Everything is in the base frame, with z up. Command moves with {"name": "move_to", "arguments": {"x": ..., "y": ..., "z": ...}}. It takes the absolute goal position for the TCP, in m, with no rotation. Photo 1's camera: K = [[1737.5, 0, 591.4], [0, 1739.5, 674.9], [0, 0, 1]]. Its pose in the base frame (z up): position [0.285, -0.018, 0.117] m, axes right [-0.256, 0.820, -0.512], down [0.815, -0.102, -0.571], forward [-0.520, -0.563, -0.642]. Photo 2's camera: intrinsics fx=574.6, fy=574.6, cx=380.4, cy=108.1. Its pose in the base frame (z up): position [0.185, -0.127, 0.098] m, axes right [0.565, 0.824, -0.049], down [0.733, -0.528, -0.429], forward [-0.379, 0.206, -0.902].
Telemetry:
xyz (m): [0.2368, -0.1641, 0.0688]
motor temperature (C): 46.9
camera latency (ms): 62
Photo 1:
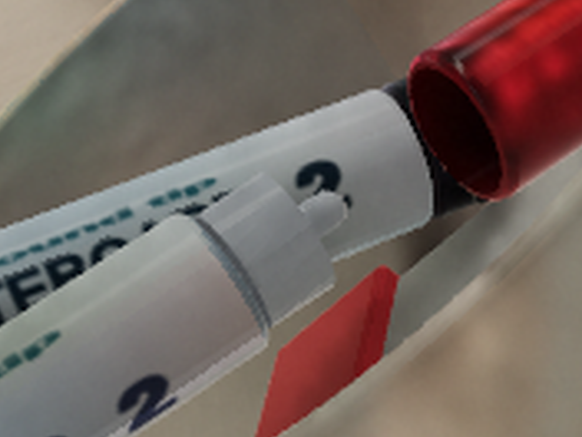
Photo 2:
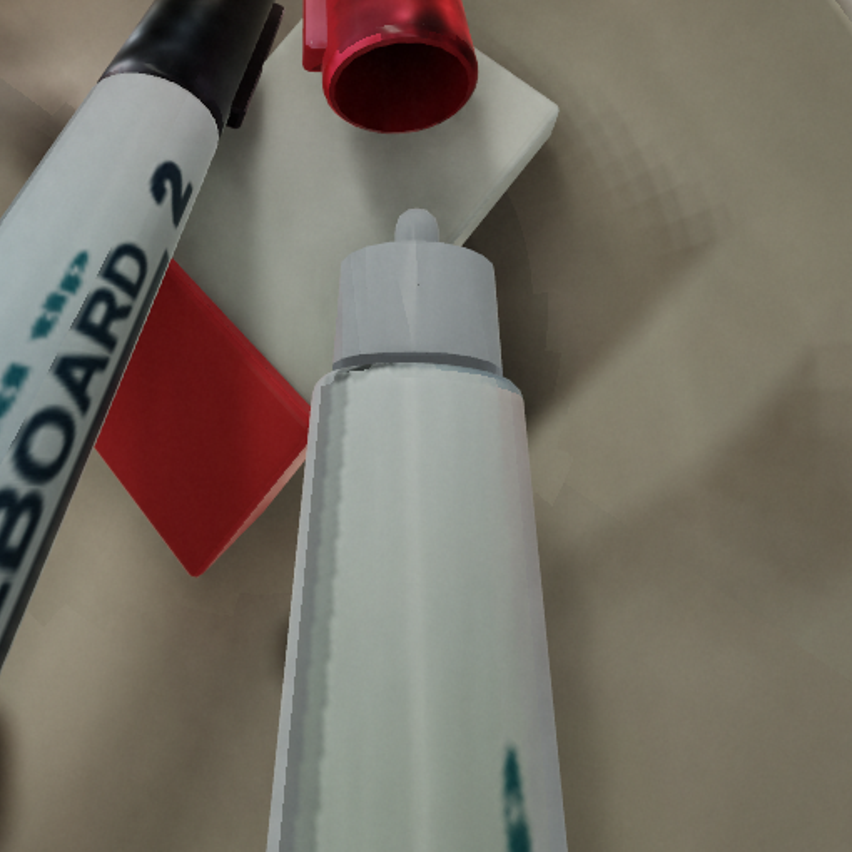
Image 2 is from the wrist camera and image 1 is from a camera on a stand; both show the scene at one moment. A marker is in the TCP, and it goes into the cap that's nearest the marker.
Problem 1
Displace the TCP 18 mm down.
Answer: {"name": "move_to", "arguments": {"x": 0.2368, "y": -0.1641, "z": 0.0508}}
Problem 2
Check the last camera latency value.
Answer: 62 ms
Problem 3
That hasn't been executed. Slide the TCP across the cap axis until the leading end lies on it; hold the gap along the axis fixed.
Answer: {"name": "move_to", "arguments": {"x": 0.2370, "y": -0.1641, "z": 0.0682}}
